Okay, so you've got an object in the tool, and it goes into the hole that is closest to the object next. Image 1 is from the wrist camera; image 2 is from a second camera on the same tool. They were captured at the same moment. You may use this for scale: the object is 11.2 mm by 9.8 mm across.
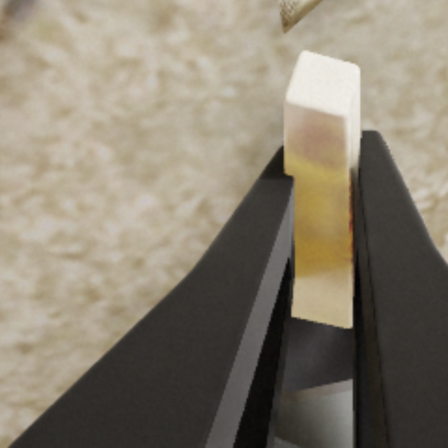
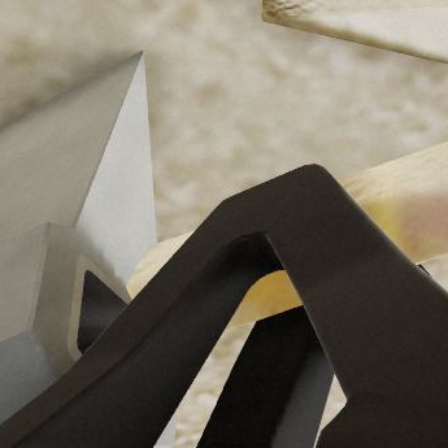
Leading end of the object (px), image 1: [325, 294]
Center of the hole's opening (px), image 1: [323, 342]
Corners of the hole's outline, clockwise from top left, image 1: [276, 312], [359, 296], [374, 374], [282, 394]
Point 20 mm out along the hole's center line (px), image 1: [324, 249]
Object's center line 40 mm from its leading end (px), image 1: [324, 115]
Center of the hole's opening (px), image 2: [114, 335]
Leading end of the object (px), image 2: [152, 300]
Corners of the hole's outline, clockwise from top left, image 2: [85, 266], [148, 323], [143, 404], [74, 348]
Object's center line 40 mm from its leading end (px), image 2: [436, 201]
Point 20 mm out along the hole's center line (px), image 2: [247, 279]
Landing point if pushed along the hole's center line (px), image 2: [120, 313]
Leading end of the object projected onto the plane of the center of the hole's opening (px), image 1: [325, 317]
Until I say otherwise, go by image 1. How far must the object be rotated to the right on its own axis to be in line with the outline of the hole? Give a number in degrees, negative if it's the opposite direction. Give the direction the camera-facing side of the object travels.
21
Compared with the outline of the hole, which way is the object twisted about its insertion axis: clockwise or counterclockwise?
It's twisted clockwise.
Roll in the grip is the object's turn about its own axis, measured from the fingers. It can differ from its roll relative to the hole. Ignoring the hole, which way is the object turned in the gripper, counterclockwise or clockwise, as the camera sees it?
It's turned clockwise in the gripper.
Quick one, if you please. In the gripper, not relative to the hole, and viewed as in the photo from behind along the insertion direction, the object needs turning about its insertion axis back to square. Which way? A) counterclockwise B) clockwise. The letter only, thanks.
A
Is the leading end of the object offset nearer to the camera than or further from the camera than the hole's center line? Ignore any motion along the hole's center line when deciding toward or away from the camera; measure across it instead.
Further
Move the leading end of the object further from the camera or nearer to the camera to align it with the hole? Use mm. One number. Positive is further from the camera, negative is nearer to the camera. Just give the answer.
-4.1
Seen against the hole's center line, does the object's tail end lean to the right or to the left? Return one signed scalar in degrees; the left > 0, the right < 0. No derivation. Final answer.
0
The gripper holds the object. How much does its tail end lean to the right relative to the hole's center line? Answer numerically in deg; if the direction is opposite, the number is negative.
0
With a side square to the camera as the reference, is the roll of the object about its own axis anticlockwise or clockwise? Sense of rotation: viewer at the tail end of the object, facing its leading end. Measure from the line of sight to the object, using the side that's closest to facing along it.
Clockwise
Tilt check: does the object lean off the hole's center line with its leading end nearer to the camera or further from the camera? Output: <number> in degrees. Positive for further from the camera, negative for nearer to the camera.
6
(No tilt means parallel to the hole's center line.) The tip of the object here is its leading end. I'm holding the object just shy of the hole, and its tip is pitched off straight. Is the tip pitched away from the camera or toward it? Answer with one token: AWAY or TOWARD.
AWAY
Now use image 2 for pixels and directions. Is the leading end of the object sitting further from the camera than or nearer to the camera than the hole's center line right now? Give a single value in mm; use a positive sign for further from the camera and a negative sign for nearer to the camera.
3.4
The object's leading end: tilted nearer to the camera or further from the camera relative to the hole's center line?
Further
